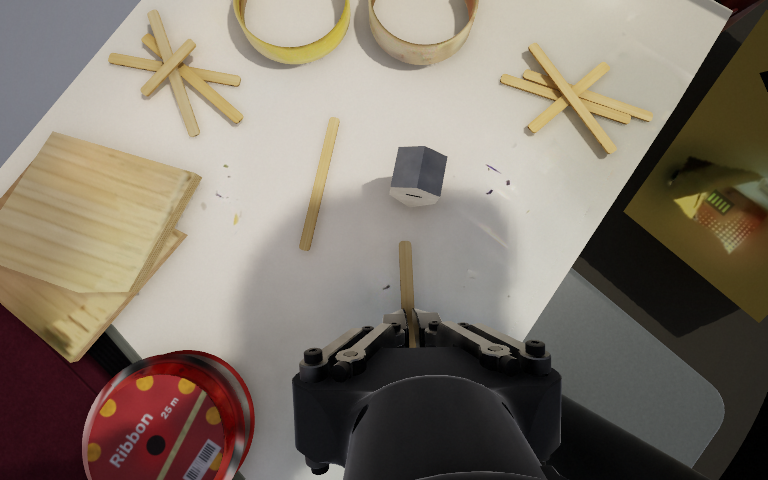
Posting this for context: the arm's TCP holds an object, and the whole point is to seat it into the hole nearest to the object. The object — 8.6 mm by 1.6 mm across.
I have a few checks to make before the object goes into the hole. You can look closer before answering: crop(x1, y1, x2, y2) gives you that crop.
crop(330, 170, 470, 310)
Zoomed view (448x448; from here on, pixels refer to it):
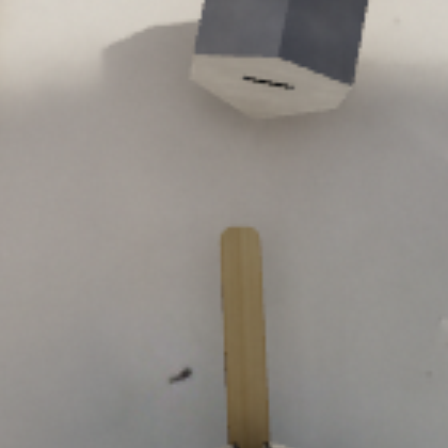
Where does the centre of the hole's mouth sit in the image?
[268, 82]
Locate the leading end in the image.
[239, 227]
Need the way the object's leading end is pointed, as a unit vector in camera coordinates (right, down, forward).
[-0.04, -0.99, 0.17]
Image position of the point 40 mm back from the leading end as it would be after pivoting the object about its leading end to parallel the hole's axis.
[203, 412]
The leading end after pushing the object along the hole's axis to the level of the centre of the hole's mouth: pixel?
[267, 79]
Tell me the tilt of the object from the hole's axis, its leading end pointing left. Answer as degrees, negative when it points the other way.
13
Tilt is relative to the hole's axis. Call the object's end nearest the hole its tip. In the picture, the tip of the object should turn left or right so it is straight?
right
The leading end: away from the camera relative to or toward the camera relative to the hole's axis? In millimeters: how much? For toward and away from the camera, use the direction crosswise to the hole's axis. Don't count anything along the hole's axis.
Can't tell exactly from this view: somewhere between 6 mm toward and 6 mm away. I'd look again from closer, or from another side.
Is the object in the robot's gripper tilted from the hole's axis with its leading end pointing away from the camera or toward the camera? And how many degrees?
Away, 1 degree
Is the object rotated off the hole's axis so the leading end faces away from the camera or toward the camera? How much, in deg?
Away, 1 degree
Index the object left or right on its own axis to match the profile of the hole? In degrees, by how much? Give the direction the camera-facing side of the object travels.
Hard to tell from this view: somewhere between 14 degrees left and 24 degrees right. A closer look or another angle would help.
